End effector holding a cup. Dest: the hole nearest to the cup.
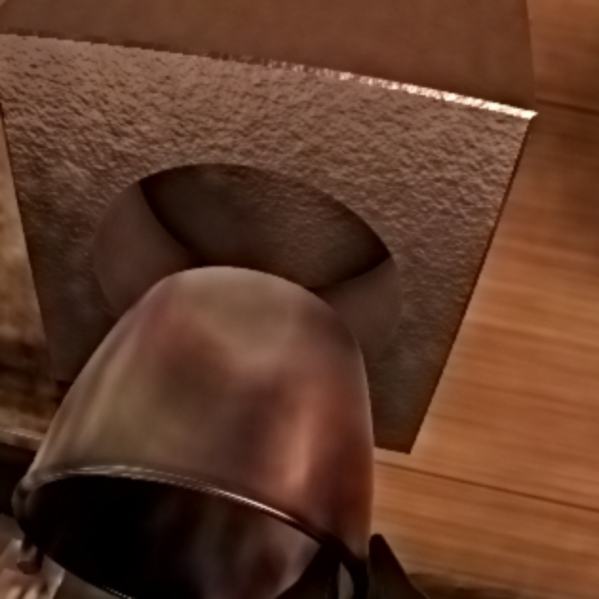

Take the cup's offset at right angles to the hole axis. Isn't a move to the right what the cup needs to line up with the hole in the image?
No
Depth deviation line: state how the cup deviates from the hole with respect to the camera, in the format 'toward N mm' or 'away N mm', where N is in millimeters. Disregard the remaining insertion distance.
away 11.3 mm
